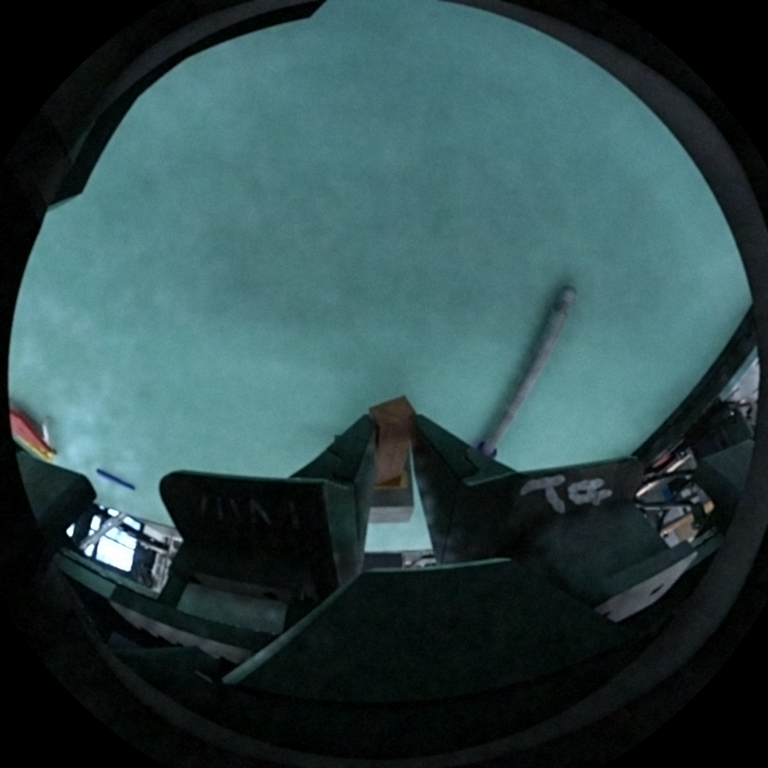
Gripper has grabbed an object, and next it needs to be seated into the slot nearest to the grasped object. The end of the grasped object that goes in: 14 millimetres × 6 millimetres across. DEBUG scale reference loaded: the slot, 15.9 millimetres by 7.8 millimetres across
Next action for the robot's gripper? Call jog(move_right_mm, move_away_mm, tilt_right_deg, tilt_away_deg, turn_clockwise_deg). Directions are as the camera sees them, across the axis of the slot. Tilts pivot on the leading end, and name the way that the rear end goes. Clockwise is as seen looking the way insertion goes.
jog(0.0, 0.4, 0, 0, 24)
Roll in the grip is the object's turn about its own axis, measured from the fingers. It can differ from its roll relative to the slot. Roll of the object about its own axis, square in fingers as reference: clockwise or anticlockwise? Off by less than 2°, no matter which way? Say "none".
anticlockwise
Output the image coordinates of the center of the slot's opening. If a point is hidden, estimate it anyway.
(387, 479)
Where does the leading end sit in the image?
(387, 476)
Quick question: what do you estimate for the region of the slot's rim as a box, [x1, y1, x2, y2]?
[371, 472, 403, 486]
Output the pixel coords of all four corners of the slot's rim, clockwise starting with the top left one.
(371, 472), (403, 472), (403, 486), (371, 486)
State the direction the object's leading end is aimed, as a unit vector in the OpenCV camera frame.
[-0.02, 0.67, 0.74]
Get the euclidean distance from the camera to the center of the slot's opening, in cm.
15.3 cm
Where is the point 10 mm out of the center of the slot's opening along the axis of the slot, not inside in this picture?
(388, 471)
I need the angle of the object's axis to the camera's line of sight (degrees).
25°
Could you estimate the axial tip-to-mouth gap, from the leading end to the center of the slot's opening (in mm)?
4 mm
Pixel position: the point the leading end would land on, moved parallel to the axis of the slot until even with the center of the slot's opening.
(387, 480)
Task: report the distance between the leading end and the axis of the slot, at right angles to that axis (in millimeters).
0 mm
